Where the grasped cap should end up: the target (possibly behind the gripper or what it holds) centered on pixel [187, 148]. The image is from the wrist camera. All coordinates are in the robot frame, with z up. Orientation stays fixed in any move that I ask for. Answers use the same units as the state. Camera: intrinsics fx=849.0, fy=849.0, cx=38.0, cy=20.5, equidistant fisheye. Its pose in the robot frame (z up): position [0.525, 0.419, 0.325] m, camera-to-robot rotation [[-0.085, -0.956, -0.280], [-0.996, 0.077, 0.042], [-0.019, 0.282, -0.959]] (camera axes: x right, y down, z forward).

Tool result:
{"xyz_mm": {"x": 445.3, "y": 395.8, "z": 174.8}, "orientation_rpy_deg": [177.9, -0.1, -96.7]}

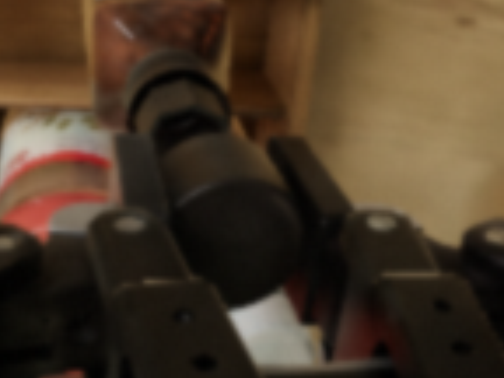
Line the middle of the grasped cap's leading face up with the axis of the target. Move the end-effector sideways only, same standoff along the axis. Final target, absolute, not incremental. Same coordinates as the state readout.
{"x": 441.2, "y": 396.3, "z": 174.8}
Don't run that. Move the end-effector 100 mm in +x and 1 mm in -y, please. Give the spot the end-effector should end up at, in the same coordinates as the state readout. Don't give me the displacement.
{"x": 545.3, "y": 394.8, "z": 174.8}
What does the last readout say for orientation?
[177.9, -0.1, -96.7]
